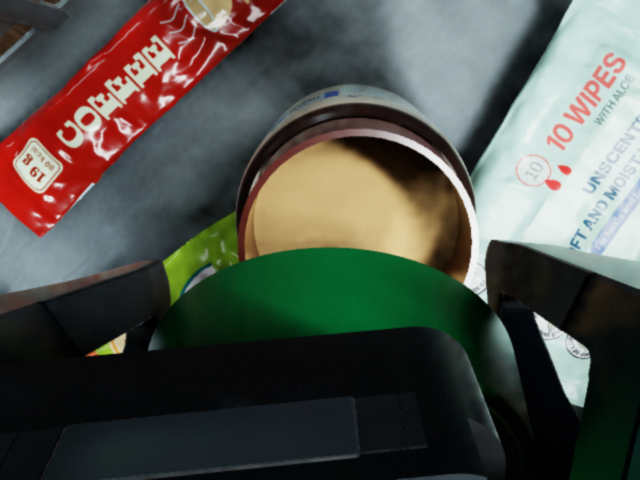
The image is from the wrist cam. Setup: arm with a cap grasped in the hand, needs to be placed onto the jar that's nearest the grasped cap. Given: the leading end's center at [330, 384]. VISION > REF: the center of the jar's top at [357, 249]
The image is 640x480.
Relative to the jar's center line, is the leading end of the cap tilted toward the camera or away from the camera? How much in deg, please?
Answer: Toward, 22 degrees

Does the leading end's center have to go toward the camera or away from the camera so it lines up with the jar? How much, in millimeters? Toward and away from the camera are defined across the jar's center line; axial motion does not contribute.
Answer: Toward, 11 mm
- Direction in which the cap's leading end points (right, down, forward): [0.02, -0.64, 0.77]
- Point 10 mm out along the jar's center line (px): [358, 263]
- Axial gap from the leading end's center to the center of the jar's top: 46 mm
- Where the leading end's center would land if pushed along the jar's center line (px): [332, 290]
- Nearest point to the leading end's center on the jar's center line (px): [364, 331]
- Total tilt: 22 degrees
